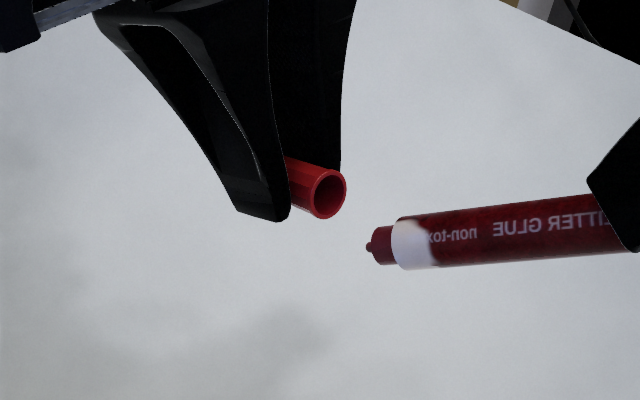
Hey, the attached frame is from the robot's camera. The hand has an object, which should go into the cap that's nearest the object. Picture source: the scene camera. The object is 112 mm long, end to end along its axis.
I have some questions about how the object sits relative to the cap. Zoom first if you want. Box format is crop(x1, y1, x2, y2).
crop(240, 110, 500, 370)
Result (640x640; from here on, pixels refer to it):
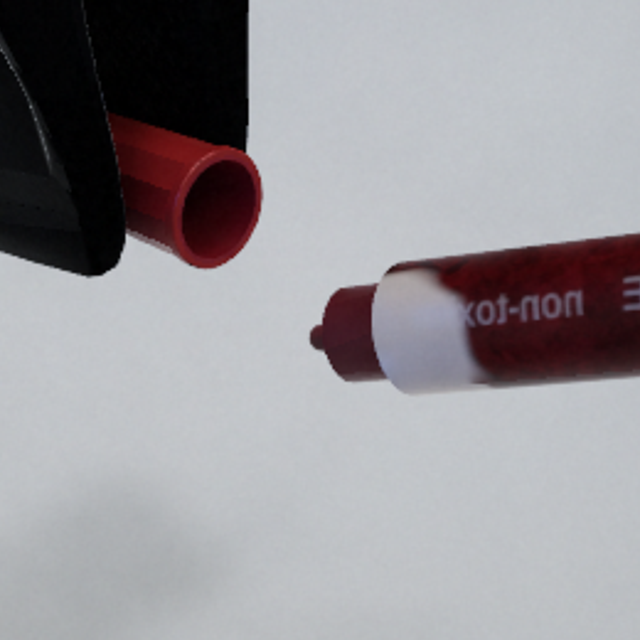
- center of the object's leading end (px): (311, 339)
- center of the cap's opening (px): (218, 209)
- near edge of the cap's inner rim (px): (186, 196)
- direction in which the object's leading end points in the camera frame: [-0.77, 0.11, 0.62]
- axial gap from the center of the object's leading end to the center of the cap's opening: 20.4 mm
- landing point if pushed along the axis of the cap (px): (184, 287)
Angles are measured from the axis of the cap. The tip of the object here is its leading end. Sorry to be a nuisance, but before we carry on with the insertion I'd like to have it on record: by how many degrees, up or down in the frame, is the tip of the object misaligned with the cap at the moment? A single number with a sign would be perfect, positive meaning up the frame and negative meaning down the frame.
-22°
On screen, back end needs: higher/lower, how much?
Lower, 22°
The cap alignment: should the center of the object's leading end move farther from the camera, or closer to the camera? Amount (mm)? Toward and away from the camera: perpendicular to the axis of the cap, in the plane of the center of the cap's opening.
farther, 0.6 mm
